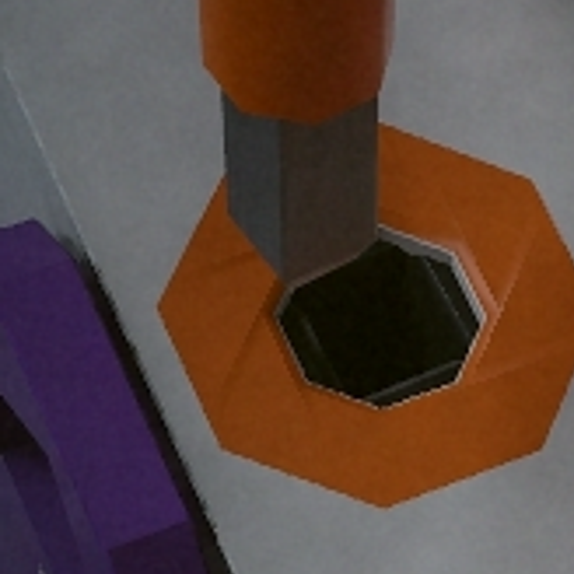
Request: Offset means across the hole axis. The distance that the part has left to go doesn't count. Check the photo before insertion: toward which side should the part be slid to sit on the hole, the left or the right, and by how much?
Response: The right, 6 mm
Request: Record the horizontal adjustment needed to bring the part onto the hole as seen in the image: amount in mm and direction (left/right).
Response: 6 mm right
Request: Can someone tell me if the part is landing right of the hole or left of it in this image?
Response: It's landing left of it.
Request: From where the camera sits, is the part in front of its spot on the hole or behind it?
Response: in front
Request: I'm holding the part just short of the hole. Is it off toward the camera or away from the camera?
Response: It's off toward the camera.
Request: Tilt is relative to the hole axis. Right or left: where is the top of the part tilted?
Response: left
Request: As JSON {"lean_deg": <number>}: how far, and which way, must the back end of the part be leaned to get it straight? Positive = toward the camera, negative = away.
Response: {"lean_deg": 9}
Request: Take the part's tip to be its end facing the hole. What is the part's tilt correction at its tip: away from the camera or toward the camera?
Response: The tip needs 9° away from the camera.
